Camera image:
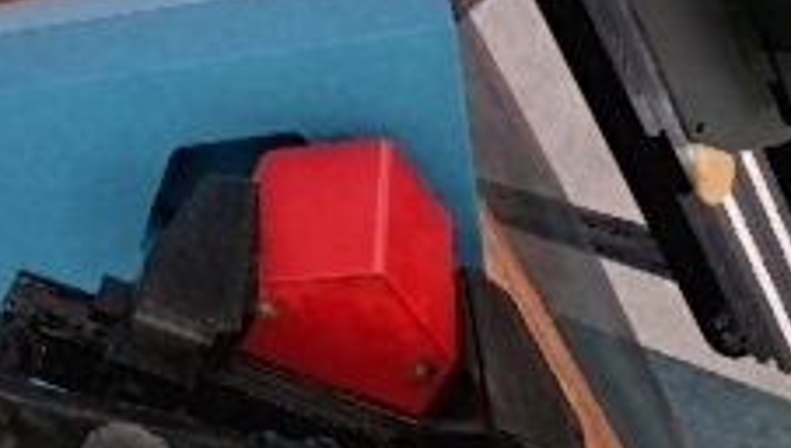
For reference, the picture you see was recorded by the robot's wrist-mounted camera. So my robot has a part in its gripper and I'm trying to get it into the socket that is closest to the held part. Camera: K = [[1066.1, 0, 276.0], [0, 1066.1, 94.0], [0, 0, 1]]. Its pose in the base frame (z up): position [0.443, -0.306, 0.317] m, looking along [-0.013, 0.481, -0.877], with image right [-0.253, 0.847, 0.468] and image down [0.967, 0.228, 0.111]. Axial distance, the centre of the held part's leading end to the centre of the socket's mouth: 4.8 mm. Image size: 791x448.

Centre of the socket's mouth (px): (253, 232)
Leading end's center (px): (340, 228)
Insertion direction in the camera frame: [0.07, -0.39, 0.92]
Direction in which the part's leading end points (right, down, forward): [0.11, -0.48, 0.87]
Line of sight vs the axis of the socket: 31 degrees
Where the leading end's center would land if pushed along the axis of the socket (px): (340, 216)
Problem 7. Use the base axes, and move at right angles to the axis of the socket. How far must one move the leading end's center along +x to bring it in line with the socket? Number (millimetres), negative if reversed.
7.7
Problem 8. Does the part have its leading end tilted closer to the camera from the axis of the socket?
Yes
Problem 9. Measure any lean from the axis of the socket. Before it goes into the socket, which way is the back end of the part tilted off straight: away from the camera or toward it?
The back end is tilted 6° away from the camera.
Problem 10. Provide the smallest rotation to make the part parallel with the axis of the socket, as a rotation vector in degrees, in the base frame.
[-1, -6, -3]
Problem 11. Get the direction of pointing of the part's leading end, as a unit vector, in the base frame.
[-0.51, 0.40, -0.76]
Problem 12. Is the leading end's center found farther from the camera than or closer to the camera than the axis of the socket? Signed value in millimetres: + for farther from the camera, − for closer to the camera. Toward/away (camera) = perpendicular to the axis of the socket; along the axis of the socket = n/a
-5.6
